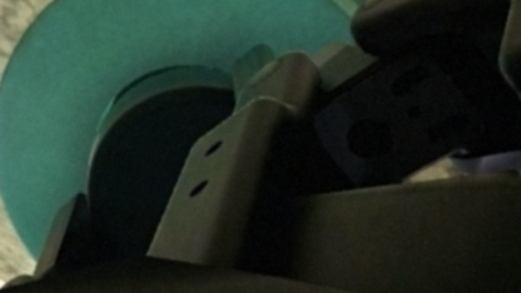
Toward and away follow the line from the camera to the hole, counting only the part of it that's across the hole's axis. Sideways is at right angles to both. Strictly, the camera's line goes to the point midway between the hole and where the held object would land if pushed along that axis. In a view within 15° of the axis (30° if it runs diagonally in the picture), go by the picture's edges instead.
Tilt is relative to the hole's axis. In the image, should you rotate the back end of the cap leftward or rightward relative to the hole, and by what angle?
Leftward, 11°
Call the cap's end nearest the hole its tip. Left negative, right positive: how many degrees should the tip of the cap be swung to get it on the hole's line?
11°
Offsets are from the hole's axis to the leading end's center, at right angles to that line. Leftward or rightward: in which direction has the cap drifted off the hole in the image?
Rightward
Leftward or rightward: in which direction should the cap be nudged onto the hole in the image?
Leftward
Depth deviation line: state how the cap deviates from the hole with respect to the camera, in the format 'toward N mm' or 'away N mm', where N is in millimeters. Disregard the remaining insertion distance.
toward 2.9 mm
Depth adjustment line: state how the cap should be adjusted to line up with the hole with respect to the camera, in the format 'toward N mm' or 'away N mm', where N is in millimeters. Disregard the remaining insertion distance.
away 2.9 mm
